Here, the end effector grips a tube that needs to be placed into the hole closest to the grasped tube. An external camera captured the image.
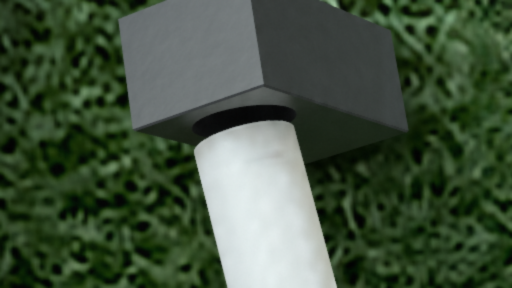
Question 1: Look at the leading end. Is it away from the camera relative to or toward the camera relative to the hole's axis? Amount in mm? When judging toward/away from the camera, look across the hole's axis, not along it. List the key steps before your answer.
Leading end at (243, 138), hole at (244, 121)
Gap along the axis ≈ 4.2 mm
Pushed straight in, it lands at (241, 124)
Its miss has a component of 2.6 px away from the camera
Scale that way ≈ 0.98 px/mm
Offset = 2.6 / 0.98 = 2.7 mm
So: 2.7 mm away
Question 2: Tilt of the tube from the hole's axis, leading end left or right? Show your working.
Leading end at (243, 138)
30 mm back along its center line: (269, 238)
If it were straight, that would be at (259, 240)
The difference has a component of 10.6 px right
At about 3.56 px/mm, that's 10.6 / 3.56 = 3.0 mm
Its back end leans asin(3.0 / 30) = 6° that way, so its leading end points left
So: Left
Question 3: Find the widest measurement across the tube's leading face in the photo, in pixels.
103
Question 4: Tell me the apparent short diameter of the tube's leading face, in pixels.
28
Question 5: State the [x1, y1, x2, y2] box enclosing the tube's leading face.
[193, 119, 293, 157]
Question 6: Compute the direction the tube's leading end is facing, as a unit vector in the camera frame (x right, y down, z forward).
[-0.24, -0.93, 0.26]
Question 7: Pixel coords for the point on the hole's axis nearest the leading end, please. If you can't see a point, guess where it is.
(246, 136)
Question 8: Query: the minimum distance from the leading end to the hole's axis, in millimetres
2.7
